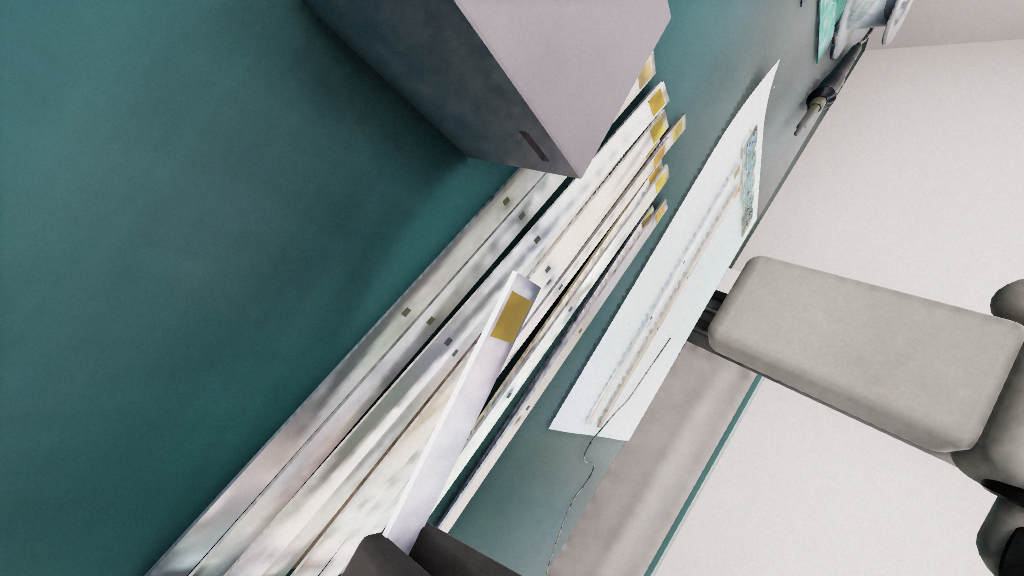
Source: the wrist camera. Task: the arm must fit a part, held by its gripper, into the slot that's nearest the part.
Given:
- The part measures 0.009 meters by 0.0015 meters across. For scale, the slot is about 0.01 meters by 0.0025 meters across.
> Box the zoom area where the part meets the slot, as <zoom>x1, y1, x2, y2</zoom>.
<zoom>450, 0, 830, 380</zoom>
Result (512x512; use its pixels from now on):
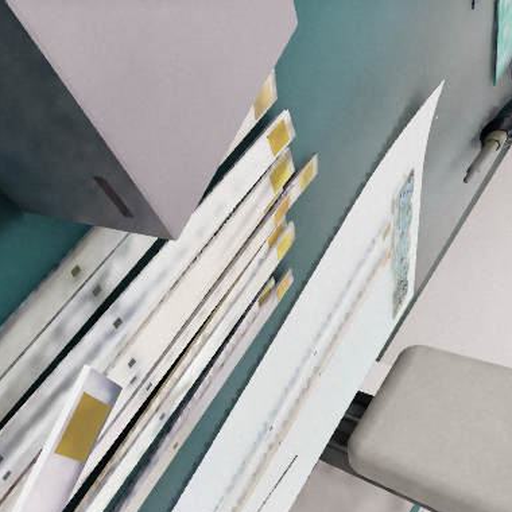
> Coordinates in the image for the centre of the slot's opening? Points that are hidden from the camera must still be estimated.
[114, 198]
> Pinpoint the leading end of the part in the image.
[104, 376]
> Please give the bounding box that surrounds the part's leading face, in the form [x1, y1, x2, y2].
[84, 364, 123, 387]
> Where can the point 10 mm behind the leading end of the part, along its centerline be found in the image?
[74, 437]
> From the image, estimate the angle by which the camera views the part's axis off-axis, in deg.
84.9
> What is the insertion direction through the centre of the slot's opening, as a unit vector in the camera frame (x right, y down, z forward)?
[0.49, -0.87, 0.00]
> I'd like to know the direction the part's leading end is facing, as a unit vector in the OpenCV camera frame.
[0.44, -0.90, 0.04]
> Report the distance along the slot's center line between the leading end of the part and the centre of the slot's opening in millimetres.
25.4 mm
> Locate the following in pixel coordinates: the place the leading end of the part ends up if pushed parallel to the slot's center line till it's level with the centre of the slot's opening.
[188, 226]
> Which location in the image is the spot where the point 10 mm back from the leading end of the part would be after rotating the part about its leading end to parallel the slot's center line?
[71, 435]
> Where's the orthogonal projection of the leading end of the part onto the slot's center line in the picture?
[36, 339]
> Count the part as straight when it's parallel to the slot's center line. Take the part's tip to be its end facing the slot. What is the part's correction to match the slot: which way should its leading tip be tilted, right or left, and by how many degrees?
Right, 2.6 degrees
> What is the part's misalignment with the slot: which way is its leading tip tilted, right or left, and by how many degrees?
Left, 2.6 degrees
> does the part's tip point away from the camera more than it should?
yes
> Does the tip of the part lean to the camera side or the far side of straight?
It leans to the far side, by 2.5°.
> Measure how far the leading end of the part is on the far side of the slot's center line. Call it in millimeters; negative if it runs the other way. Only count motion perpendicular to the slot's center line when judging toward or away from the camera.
-4.8
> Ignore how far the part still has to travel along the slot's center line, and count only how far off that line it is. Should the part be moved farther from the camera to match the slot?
Yes
